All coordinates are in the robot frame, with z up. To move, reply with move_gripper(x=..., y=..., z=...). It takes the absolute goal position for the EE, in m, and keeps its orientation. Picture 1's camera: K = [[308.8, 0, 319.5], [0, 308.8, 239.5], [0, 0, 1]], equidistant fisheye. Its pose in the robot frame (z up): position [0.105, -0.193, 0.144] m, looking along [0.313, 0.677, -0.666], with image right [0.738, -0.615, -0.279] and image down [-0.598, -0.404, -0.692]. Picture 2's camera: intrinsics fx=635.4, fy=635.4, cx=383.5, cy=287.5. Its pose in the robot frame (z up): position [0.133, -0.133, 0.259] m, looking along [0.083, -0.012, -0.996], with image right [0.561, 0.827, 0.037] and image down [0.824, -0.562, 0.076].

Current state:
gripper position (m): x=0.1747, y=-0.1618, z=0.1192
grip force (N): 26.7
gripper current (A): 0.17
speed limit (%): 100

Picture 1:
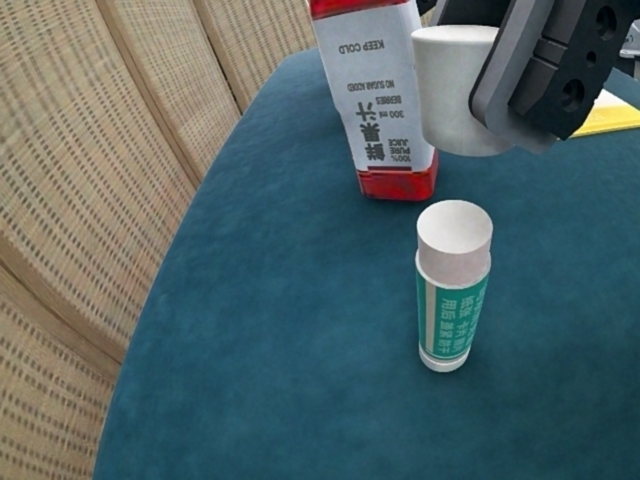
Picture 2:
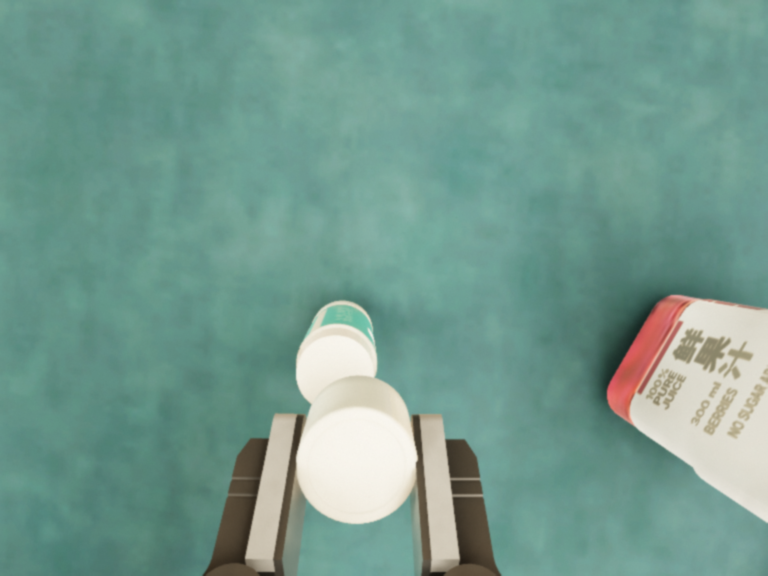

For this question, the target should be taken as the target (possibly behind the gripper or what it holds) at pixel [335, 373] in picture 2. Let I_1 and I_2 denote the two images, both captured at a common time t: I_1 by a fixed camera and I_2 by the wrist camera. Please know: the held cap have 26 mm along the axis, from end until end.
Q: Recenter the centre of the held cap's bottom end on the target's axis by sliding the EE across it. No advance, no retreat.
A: move_gripper(x=0.1646, y=-0.1629, z=0.1192)
